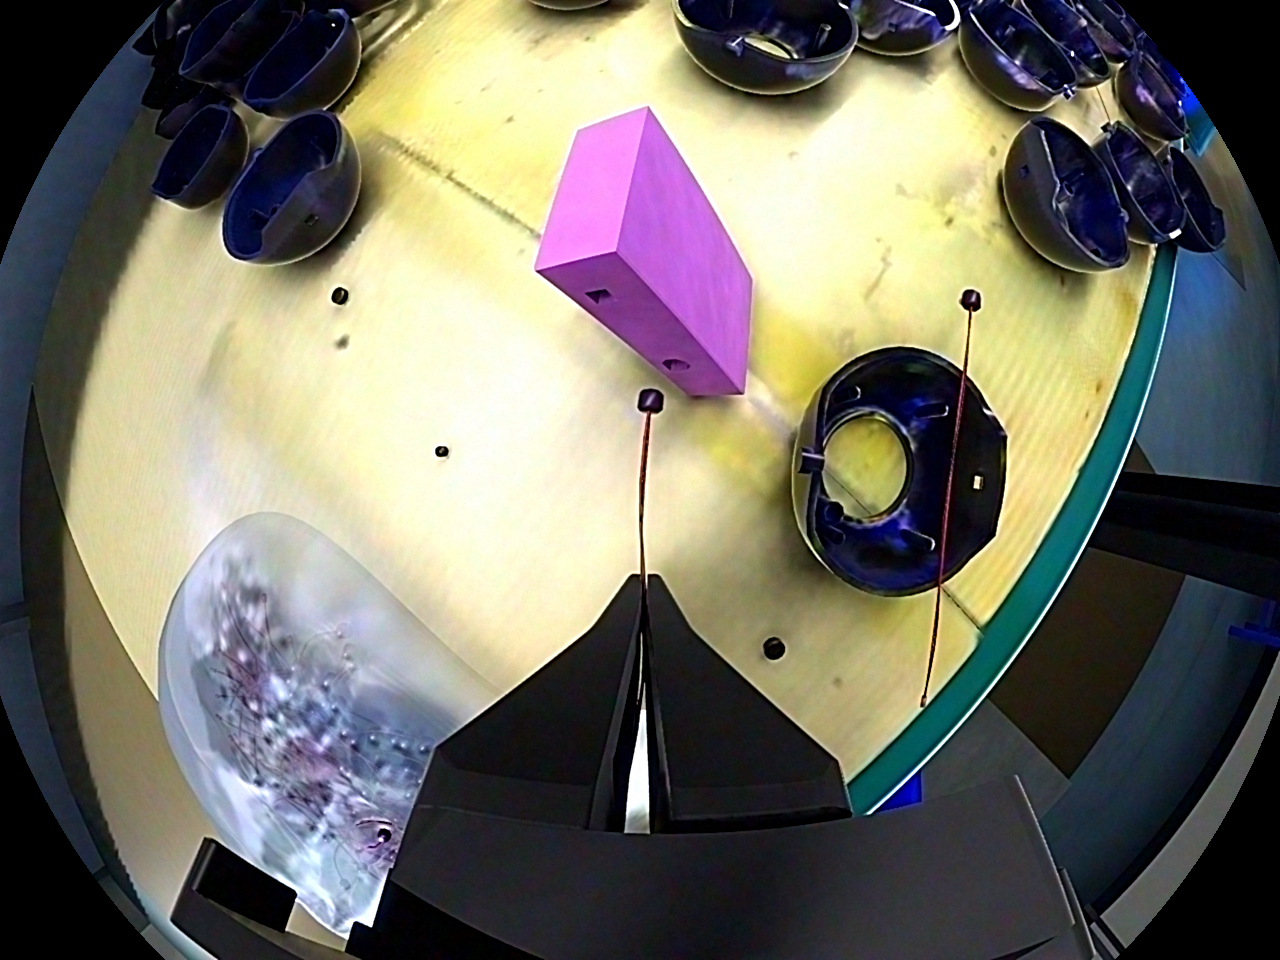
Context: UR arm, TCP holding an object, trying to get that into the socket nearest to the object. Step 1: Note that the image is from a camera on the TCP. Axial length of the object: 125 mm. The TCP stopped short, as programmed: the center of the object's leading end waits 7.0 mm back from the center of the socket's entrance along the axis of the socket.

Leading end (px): (651, 391)
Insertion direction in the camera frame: [0.14, -0.98, 0.12]
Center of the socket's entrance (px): (677, 365)
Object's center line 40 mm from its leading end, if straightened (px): (627, 556)
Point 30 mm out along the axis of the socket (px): (661, 486)
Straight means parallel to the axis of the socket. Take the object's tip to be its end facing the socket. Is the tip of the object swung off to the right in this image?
No.
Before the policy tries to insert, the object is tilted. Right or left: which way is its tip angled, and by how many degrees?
Left, 3.4 degrees
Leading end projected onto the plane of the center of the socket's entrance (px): (654, 365)
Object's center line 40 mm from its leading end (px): (637, 558)
